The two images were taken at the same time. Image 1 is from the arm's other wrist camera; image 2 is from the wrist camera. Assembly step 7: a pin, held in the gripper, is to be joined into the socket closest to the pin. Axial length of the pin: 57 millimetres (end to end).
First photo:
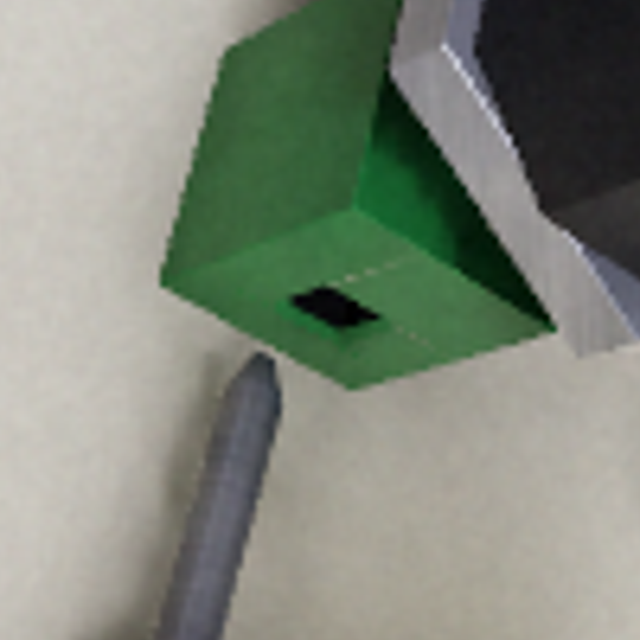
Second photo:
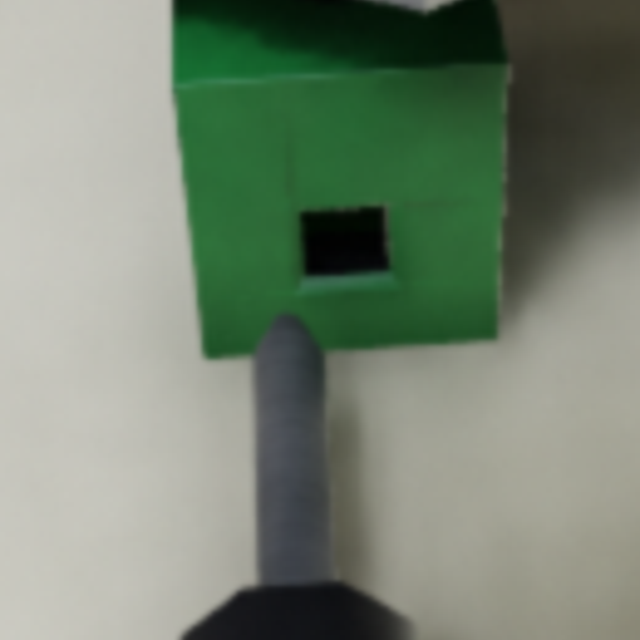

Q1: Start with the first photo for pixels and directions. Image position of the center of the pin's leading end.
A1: [264, 355]
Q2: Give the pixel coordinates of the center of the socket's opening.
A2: [332, 313]
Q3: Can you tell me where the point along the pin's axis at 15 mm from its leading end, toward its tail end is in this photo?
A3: [217, 529]
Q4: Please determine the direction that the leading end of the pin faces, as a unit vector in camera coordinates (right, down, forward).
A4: [0.25, -0.83, 0.49]
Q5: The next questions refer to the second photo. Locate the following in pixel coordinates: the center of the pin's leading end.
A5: [286, 320]
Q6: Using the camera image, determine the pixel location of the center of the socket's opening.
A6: [346, 247]
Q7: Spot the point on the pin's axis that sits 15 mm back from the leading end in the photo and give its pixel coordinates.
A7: [293, 479]
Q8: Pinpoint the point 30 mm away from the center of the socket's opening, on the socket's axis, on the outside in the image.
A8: [367, 568]
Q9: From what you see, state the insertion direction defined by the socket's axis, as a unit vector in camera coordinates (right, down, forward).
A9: [-0.01, -0.75, 0.66]
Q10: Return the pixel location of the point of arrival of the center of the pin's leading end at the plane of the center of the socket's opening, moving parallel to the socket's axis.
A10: [284, 267]
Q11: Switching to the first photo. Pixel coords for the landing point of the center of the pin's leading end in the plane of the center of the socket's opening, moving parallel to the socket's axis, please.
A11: [280, 293]
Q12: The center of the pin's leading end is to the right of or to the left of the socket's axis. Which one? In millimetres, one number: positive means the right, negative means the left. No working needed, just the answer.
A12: -4.5
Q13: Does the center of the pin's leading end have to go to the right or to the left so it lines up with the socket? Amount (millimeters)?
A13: 4.5 mm right
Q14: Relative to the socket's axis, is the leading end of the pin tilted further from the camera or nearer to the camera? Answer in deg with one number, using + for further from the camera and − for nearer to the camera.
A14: -1
